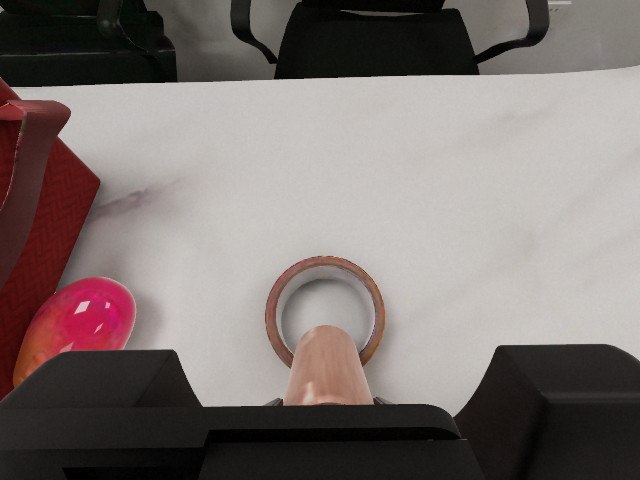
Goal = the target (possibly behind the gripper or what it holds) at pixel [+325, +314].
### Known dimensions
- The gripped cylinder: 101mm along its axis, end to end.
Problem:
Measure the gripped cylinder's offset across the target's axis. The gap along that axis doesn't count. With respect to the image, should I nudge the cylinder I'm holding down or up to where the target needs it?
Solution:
up
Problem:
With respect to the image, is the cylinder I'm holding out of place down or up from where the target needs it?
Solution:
down
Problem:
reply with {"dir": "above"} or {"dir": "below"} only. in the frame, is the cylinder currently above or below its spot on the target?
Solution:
{"dir": "below"}
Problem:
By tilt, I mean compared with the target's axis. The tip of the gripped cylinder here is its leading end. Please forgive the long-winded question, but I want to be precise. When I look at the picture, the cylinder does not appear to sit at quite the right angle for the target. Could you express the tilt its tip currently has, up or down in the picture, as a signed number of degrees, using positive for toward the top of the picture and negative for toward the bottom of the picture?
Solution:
+22°
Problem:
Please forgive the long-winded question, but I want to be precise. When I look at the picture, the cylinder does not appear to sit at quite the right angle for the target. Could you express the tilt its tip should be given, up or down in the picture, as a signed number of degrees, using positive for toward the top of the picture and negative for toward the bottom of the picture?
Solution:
-22°
